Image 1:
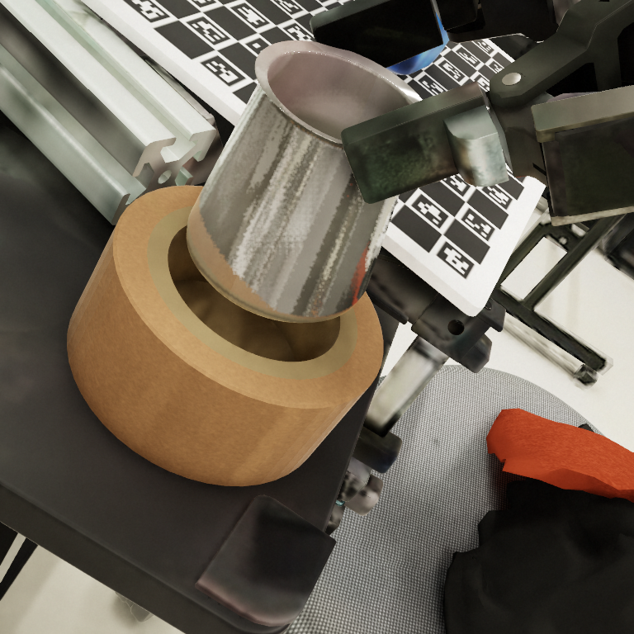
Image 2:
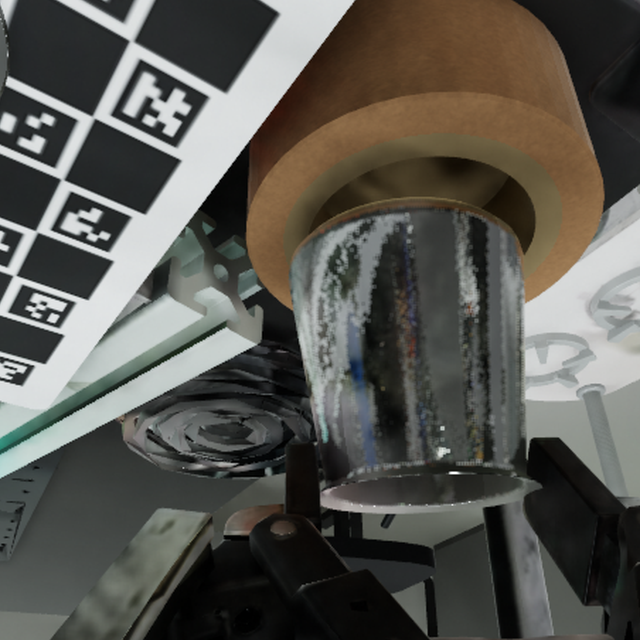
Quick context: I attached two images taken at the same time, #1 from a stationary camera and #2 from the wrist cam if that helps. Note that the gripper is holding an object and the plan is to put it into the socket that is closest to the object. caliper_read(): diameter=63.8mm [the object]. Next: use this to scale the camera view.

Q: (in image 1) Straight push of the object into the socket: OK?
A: Not yet. Tilt the object's rear end 8 deg right and 5 deg farther from the camera, pivoting on its leading end. Shift the object 7 mm closer to the camera. Then push it straight in.
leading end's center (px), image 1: (273, 262)
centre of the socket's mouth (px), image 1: (257, 286)
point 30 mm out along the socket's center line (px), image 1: (300, 222)
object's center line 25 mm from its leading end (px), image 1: (297, 206)
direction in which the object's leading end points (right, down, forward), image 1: [-0.34, 0.68, 0.65]
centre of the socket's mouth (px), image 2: (419, 243)
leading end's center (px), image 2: (401, 254)
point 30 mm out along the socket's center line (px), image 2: (430, 329)
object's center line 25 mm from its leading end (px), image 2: (407, 336)
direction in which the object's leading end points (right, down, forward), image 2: [-0.02, -0.94, 0.34]
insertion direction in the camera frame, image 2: [-0.01, -0.87, 0.49]
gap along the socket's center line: 7 mm
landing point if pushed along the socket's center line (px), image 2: (399, 235)
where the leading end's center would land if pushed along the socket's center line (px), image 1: (264, 276)
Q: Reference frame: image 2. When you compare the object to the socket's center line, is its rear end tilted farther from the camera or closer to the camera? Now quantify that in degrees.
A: 10 deg farther
